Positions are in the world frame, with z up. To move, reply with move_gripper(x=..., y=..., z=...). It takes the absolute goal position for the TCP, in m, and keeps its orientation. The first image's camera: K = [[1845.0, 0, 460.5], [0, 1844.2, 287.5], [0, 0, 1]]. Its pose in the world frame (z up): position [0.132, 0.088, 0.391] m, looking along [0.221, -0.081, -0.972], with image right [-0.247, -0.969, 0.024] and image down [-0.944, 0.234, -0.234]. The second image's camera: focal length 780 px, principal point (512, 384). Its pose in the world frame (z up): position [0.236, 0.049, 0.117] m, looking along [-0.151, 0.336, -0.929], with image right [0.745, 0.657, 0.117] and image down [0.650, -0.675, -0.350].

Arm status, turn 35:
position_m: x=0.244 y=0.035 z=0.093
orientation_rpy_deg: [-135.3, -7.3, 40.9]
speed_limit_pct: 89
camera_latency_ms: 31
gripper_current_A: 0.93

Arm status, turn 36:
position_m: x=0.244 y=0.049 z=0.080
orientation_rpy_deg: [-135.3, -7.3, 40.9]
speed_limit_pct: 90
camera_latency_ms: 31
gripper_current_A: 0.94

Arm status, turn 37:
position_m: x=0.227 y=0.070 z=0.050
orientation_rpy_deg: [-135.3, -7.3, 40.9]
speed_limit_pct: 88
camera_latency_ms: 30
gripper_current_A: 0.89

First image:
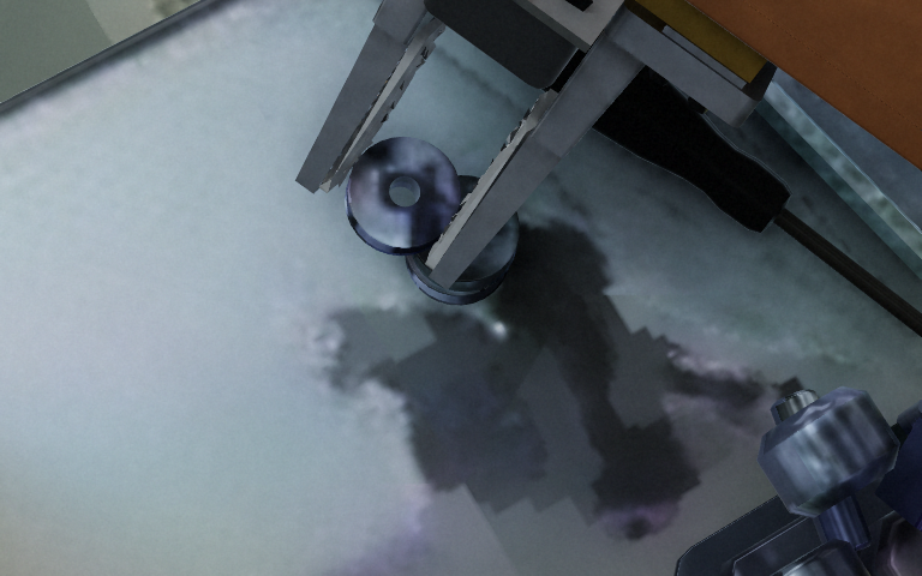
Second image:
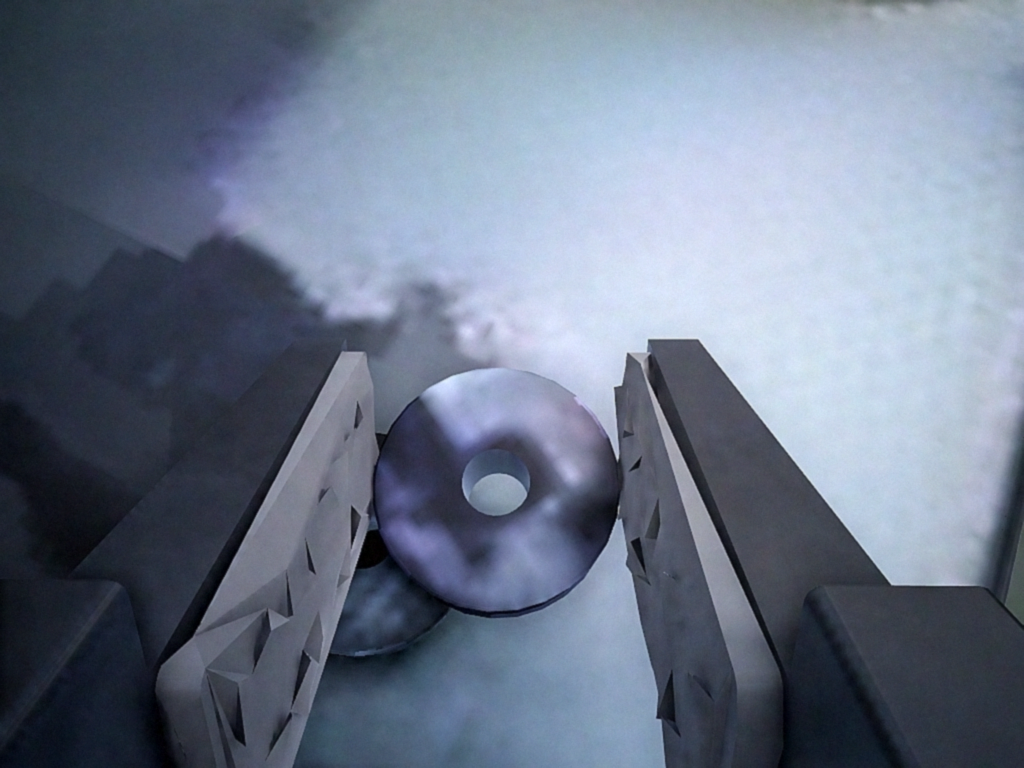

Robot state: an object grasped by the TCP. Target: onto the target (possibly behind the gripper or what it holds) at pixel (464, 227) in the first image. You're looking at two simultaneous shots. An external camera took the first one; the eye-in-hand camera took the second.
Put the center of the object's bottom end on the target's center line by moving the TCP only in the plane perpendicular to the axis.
move_gripper(x=0.219, y=0.059, z=0.050)
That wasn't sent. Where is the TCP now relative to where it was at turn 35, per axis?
x=-0.017 y=0.035 z=-0.043
